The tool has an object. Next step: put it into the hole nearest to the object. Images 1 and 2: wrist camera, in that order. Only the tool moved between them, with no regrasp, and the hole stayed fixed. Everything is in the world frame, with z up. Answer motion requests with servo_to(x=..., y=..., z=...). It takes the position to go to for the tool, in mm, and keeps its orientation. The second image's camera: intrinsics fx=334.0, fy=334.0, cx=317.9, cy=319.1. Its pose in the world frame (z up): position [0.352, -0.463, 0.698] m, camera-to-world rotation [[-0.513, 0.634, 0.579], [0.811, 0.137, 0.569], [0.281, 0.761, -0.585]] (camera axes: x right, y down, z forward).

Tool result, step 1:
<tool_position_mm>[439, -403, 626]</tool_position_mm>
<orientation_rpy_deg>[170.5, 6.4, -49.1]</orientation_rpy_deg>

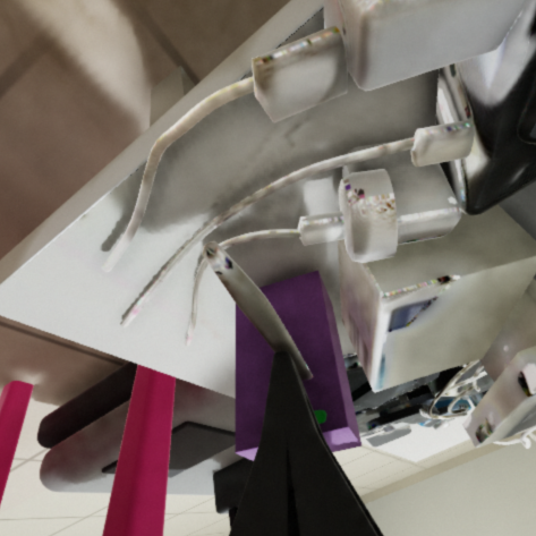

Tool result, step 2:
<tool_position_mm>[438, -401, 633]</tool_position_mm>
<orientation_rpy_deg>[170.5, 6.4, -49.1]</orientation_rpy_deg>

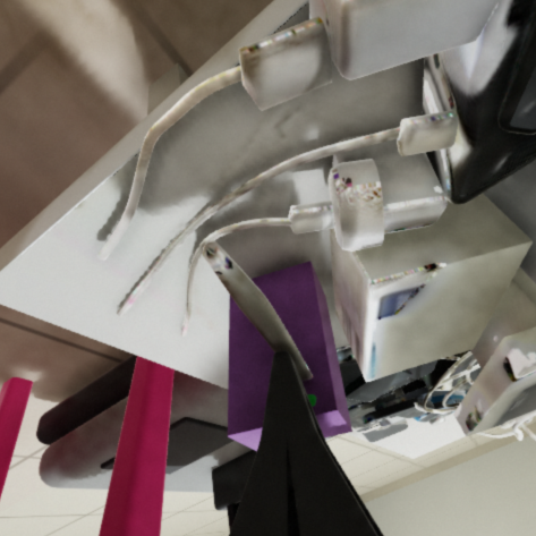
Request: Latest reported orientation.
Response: [170.5, 6.4, -49.1]

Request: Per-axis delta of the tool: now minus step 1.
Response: [-1, 2, 7]
